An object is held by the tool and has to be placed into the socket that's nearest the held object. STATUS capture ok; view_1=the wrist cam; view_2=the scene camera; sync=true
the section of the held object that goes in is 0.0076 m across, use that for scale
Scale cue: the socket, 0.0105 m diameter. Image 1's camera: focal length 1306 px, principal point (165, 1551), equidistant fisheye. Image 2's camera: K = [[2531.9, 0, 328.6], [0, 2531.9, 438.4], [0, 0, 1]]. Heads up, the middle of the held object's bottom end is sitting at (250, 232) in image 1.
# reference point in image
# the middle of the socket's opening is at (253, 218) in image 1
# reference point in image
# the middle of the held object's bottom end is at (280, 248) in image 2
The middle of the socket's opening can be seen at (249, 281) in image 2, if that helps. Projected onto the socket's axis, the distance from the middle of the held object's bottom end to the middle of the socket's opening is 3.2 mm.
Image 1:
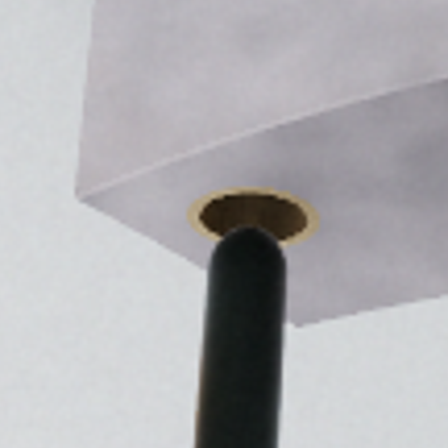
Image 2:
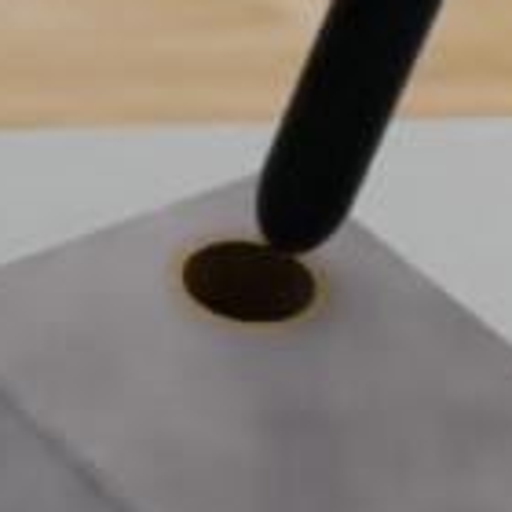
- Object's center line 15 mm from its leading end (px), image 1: (243, 333)
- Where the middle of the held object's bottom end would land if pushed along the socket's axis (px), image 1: (251, 208)
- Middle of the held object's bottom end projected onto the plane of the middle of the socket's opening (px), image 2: (275, 281)

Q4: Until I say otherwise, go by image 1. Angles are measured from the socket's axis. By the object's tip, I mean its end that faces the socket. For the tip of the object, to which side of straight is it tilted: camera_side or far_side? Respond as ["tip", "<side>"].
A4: ["tip", "far_side"]
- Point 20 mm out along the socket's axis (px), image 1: (246, 372)

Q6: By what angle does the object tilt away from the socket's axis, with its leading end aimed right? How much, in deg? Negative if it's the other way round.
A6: +1
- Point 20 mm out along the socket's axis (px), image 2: (283, 63)
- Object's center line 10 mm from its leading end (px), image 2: (325, 145)

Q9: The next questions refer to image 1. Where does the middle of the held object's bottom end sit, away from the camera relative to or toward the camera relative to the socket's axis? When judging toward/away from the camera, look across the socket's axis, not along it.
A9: Toward

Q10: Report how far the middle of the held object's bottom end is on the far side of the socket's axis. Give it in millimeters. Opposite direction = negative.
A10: -2.1
